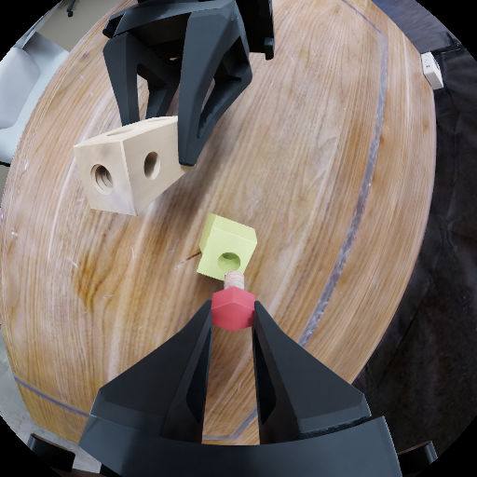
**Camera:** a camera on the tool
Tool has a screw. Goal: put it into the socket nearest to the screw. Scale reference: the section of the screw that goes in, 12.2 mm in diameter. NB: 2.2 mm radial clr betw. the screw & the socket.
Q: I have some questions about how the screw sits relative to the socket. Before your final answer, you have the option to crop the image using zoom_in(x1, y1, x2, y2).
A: zoom_in(180, 240, 280, 340)
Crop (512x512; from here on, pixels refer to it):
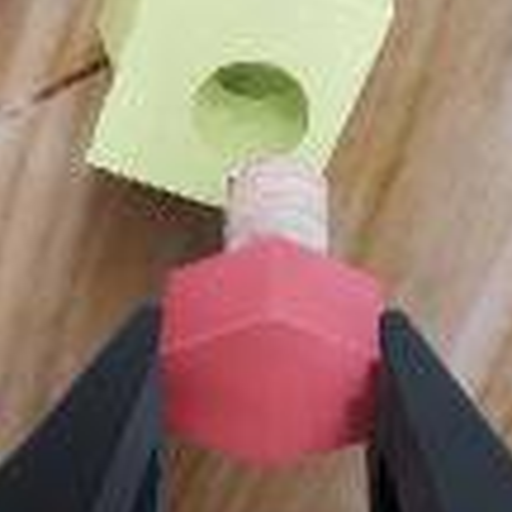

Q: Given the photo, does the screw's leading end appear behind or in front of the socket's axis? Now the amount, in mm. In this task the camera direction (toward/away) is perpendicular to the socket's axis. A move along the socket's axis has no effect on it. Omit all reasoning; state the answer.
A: In front, 0.4 mm

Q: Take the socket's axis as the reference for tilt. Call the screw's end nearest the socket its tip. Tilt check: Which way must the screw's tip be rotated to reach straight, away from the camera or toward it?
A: The tip must be rotated 8° away from the camera.

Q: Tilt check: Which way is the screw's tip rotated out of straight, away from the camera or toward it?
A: The tip is rotated 8° toward the camera.

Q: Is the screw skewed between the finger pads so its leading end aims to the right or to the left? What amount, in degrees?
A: Right, 1 deg

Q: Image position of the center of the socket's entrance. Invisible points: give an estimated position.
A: (251, 114)

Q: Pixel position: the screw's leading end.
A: (277, 185)

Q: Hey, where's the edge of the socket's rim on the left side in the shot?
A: (191, 110)

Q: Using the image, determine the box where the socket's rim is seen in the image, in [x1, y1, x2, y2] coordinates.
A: [192, 60, 310, 164]

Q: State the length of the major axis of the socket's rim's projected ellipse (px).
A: 119 px

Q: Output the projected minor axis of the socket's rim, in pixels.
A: 104 px

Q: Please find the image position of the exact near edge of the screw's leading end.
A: (280, 147)

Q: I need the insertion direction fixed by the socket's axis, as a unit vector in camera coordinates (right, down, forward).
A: [0.00, -0.38, 0.93]

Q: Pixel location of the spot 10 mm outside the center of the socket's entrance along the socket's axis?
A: (248, 151)

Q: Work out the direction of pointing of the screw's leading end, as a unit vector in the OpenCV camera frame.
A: [0.00, -0.51, 0.86]

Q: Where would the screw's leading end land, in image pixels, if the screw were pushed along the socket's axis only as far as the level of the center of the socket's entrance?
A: (279, 112)

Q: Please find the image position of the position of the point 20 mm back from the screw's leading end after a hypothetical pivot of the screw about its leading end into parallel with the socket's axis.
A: (274, 285)

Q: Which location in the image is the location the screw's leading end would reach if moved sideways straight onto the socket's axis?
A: (245, 186)
